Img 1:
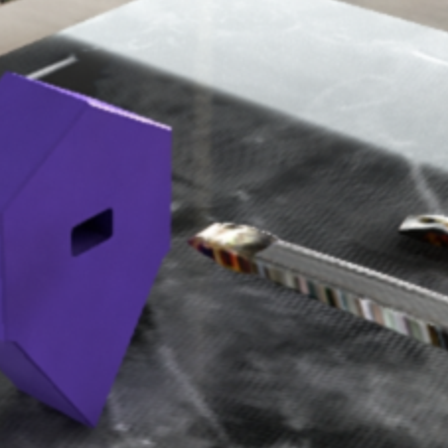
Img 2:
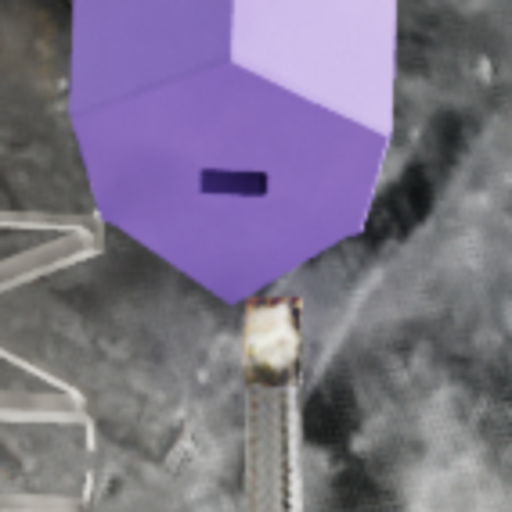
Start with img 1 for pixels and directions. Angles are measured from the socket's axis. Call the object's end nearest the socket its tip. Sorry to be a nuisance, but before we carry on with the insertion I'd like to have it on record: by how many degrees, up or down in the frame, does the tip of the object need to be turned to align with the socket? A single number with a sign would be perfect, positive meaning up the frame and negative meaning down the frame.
+2°

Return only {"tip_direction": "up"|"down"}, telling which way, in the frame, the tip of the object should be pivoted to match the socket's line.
{"tip_direction": "up"}

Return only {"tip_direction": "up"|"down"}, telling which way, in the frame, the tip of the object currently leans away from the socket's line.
{"tip_direction": "down"}

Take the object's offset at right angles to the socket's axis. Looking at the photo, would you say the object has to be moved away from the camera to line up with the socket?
No

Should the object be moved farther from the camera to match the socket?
No

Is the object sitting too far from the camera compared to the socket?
Yes

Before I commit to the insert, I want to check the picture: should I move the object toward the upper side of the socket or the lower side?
Move it toward the lower side in the picture.

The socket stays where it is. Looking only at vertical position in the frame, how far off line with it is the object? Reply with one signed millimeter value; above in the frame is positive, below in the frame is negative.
+6 mm

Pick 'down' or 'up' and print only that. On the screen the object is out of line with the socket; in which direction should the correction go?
down
